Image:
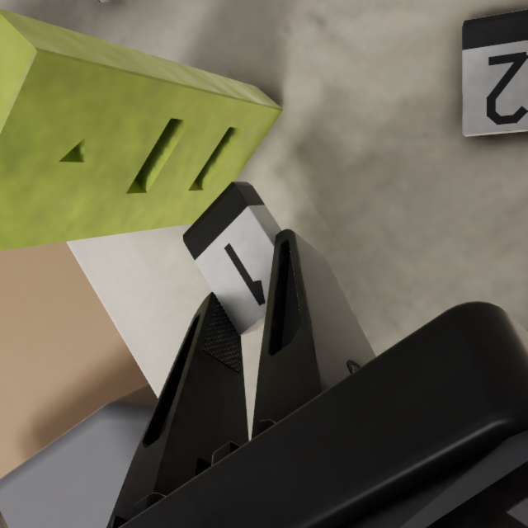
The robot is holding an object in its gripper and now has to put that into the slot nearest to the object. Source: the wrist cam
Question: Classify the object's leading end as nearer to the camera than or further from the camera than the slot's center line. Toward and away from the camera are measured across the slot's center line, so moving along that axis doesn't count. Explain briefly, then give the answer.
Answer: Leading end at [213, 208], slot at [158, 157]
Gap along the axis ≈ 25.9 mm
Pushed straight in, it lands at [155, 152]
Its miss has a component of 5.0 px nearer to the camera
Scale that way ≈ 1.68 px/mm
Offset = 5.0 / 1.68 = 3.0 mm
So: Nearer
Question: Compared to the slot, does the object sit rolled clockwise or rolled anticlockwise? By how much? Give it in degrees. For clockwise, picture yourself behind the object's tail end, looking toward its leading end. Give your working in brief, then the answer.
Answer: Across its leading end, its midline runs from [189, 235] to [240, 180]
Matched to the slot, that would run from [186, 235] to [243, 180]
So it's rolled about 6° anticlockwise
So: Anticlockwise, 6 deg
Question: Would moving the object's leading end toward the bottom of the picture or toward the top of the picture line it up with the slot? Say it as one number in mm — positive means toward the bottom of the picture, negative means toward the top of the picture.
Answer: 0.5
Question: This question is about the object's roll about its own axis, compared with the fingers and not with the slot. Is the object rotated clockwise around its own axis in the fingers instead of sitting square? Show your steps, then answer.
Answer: Across its leading end, its midline runs from [189, 235] to [240, 180]
Square in the fingers, that would run from [185, 235] to [243, 180]
So it's rolled about 7° anticlockwise
So: No
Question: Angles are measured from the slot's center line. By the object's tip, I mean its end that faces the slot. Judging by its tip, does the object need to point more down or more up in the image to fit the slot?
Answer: down
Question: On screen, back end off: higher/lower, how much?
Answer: Lower, 13°
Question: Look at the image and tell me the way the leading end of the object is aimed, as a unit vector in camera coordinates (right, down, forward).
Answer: [-0.52, -0.82, 0.26]
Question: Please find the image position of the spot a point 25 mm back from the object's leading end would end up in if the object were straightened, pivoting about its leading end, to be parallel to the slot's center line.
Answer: [274, 267]
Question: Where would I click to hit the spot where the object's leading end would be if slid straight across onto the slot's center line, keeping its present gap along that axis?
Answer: [215, 212]
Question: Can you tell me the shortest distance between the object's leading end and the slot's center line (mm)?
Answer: 3.0 mm
